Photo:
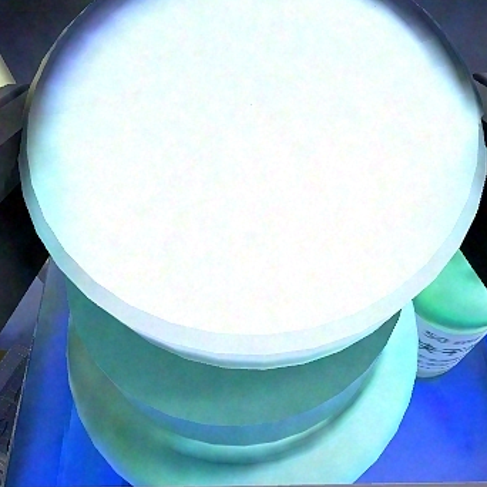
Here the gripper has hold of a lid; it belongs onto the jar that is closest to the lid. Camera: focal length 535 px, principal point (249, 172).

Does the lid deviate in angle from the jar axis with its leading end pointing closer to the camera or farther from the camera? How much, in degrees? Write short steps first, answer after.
If it were straight, the lid would be seen about 37° from end-on
It's seen about 26° from end-on
Its back end leans 37 - 26 = 11° closer to the camera, so its leading end points farther from the camera
Final answer: Farther, 11°
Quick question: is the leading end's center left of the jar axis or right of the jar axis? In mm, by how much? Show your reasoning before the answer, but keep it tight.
Leading end at (252, 166), jar at (236, 242)
Gap along the axis ≈ 10.1 mm
Pushed straight on, it lands at (253, 198)
Its miss has a component of 19.4 px right
Scale that way ≈ 5.42 px/mm
Offset = 19.4 / 5.42 = 3.6 mm
Final answer: Right, 3.6 mm
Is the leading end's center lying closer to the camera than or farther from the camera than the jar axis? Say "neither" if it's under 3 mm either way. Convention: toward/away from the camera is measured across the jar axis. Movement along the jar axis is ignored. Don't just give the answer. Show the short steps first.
Leading end at (252, 166), jar at (236, 242)
Gap along the axis ≈ 10.1 mm
Pushed straight on, it lands at (253, 198)
Its miss has a component of 42.8 px farther from the camera
Scale that way ≈ 4.67 px/mm
Offset = 42.8 / 4.67 = 9.2 mm
Final answer: Farther
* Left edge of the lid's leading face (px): (61, 177)
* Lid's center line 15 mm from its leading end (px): (251, 122)
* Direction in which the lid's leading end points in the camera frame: [0.02, 0.43, 0.90]
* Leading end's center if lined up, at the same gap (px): (234, 212)
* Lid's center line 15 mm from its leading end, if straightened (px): (251, 107)
